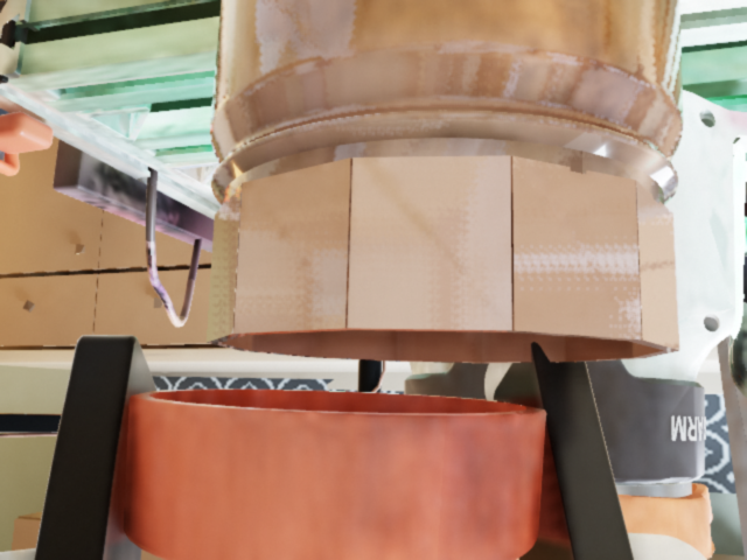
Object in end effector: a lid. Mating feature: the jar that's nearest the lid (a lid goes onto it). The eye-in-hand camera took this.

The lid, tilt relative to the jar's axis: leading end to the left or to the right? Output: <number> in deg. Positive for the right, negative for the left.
1
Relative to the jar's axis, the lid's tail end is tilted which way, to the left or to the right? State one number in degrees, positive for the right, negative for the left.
-1
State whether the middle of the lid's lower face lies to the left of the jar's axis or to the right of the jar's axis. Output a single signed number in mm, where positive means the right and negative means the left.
-12
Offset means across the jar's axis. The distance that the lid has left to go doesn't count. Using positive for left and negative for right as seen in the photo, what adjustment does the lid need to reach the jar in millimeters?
-12 mm
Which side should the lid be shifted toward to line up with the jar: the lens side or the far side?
the lens side
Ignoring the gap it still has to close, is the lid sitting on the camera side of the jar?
No
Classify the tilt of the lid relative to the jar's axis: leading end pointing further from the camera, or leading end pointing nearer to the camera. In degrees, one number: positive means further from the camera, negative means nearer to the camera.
-3
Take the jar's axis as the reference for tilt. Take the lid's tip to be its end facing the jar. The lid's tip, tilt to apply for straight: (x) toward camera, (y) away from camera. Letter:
y
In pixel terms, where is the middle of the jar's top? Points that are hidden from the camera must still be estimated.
(435, 350)
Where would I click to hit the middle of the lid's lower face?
(339, 398)
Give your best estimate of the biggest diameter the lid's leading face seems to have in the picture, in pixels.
418 px
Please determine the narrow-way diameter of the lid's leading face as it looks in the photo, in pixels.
24 px
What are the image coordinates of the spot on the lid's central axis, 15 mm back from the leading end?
(335, 507)
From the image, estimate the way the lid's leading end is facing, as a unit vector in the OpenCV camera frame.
[0.04, -0.99, 0.11]
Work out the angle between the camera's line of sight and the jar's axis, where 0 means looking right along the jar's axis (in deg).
86 degrees
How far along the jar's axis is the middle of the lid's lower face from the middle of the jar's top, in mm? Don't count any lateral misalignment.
6 mm
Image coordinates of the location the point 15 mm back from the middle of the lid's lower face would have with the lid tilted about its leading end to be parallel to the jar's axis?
(336, 508)
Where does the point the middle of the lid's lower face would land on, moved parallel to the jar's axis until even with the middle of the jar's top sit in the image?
(341, 358)
